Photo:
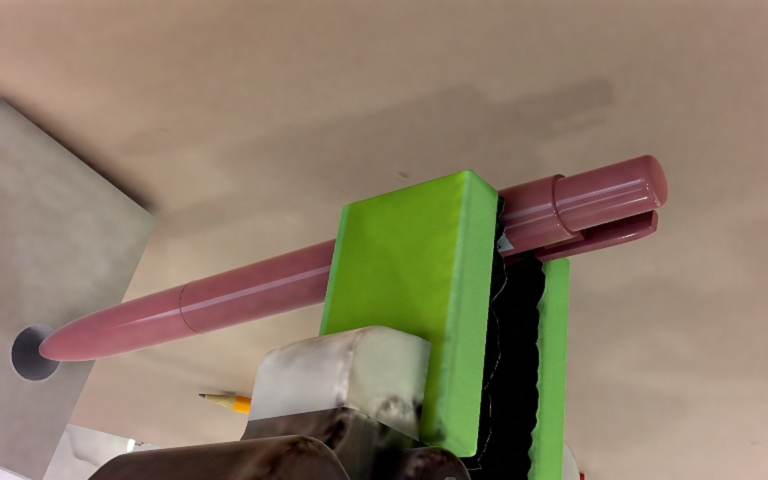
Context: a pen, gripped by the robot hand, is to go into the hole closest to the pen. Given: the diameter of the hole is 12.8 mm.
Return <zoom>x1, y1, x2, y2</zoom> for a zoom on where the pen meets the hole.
<zoom>0, 230, 220, 450</zoom>
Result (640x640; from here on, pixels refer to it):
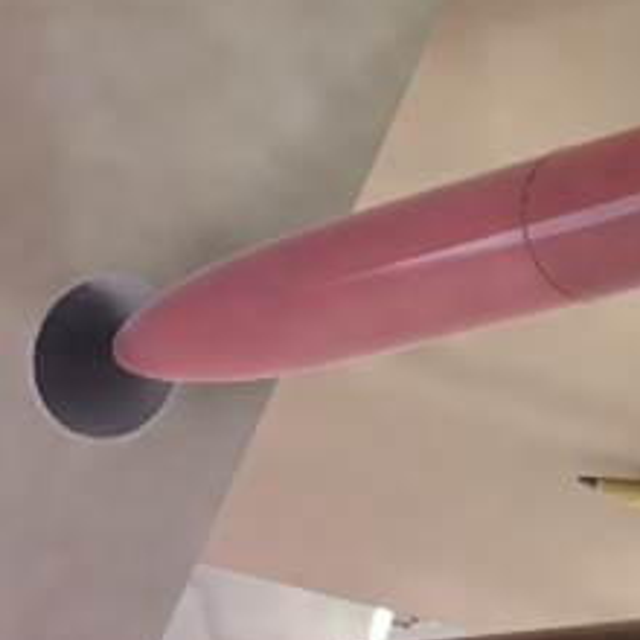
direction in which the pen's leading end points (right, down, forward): [-0.78, 0.23, 0.59]

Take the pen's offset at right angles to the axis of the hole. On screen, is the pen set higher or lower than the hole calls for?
higher

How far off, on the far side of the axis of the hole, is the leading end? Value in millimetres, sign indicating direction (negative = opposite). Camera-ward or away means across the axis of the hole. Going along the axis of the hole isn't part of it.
-1.7

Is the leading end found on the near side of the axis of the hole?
yes
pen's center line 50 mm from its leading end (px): [537, 236]
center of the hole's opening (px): [107, 358]
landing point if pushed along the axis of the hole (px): [88, 350]
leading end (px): [131, 349]

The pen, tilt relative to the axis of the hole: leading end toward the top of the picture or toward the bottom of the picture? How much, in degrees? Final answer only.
down, 8°

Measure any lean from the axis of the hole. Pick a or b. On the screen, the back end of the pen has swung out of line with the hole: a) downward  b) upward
b
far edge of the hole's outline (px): [179, 356]
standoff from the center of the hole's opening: 5.8 mm
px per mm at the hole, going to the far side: 11.4

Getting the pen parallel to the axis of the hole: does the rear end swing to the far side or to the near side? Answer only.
far side

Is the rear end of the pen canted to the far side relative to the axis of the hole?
no
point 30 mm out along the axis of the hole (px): [345, 352]
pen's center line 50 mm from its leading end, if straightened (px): [569, 338]
